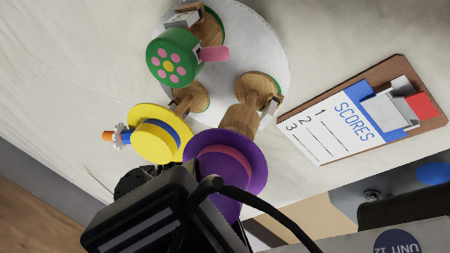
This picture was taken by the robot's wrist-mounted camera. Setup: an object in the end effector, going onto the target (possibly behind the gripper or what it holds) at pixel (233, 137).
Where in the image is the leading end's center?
(224, 166)
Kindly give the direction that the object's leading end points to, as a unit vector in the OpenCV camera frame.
[0.27, -0.46, 0.85]
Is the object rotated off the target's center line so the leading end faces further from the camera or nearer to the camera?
further
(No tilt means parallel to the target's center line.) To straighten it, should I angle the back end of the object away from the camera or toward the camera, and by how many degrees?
Away from the camera, 14 degrees
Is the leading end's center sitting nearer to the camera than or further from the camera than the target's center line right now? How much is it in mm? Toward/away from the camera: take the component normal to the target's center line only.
nearer, 3.5 mm
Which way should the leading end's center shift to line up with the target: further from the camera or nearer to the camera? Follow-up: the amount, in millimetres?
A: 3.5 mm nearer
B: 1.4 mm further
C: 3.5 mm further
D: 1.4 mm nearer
C
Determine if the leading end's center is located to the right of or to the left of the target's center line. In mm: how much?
right, 3.2 mm
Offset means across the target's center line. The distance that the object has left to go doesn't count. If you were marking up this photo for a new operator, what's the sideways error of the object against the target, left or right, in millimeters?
Right, 3.2 mm
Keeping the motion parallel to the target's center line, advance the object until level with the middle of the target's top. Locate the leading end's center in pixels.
(237, 136)
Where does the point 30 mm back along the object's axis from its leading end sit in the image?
(213, 189)
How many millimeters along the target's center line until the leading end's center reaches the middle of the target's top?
39.0 mm
